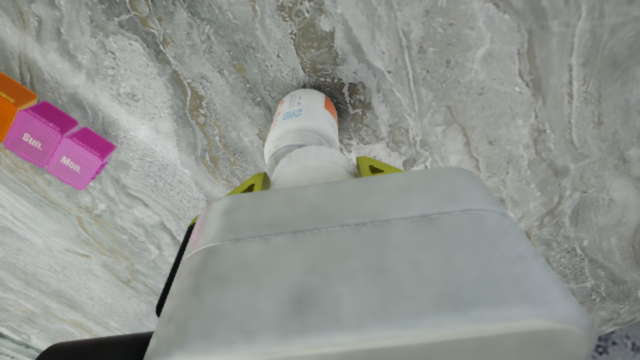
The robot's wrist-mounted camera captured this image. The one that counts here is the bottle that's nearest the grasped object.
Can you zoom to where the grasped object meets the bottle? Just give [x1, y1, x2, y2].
[230, 30, 420, 220]
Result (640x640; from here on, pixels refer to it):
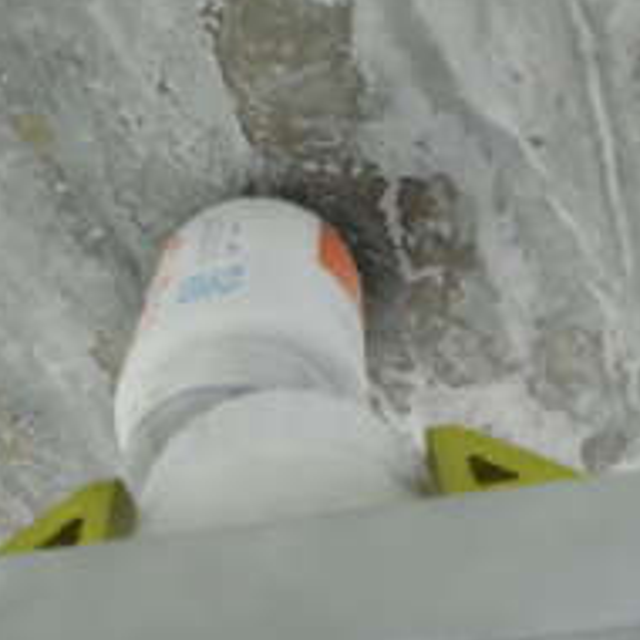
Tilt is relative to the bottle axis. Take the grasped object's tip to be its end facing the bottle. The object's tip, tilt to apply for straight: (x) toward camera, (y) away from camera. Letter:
x
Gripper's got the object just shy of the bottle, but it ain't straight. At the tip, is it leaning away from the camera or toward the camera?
Away
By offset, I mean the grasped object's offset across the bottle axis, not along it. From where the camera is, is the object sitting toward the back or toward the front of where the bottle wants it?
front
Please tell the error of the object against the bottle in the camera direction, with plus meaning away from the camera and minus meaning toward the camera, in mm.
-5.6 mm
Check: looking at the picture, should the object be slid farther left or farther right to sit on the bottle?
Farther left
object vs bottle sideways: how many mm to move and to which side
8.4 mm, left
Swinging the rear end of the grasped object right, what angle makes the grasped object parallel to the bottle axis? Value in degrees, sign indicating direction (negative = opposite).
-1.6
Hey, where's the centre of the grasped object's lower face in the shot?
(287, 529)
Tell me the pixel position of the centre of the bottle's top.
(233, 487)
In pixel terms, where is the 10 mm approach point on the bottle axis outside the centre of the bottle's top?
(229, 523)
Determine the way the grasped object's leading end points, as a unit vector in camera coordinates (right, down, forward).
[-0.02, -0.43, 0.90]
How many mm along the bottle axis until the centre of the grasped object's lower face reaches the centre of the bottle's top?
18.3 mm
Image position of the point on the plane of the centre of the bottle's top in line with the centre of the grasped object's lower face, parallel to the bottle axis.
(291, 461)
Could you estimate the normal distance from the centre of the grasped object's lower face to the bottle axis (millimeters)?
10.1
